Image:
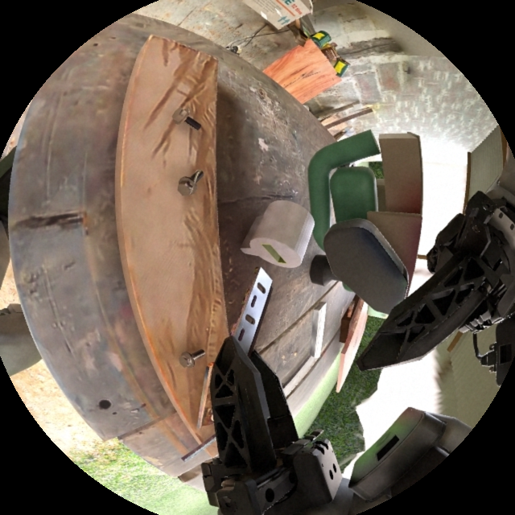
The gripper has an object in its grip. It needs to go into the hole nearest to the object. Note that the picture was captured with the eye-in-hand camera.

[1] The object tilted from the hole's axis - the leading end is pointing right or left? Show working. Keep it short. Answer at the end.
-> Leading end at (265, 275)
50 mm back along its center line: (244, 336)
If it were straight, that would be at (238, 335)
The difference has a component of 5.2 px right
At about 1.43 px/mm, that's 5.2 / 1.43 = 3.6 mm
Its tail end leans asin(3.6 / 50) = 4° that way, so its leading end points left
Answer: Left

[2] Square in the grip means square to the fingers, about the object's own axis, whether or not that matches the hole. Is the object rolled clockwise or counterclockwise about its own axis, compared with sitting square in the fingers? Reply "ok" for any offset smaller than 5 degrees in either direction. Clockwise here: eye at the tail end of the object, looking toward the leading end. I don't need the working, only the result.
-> ok

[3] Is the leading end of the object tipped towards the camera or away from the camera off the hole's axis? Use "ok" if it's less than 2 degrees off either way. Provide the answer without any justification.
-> Away

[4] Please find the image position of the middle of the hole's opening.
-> (274, 254)

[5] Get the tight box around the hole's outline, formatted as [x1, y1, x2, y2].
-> [261, 244, 286, 263]

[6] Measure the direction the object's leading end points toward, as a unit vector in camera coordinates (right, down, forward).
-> [0.31, -0.78, 0.54]

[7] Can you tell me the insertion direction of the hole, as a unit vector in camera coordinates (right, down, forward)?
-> [0.40, -0.85, 0.35]

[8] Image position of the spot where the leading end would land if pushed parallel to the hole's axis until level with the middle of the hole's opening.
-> (275, 254)

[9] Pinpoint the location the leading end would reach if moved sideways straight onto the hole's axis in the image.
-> (265, 275)

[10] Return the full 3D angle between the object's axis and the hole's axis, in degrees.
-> 13
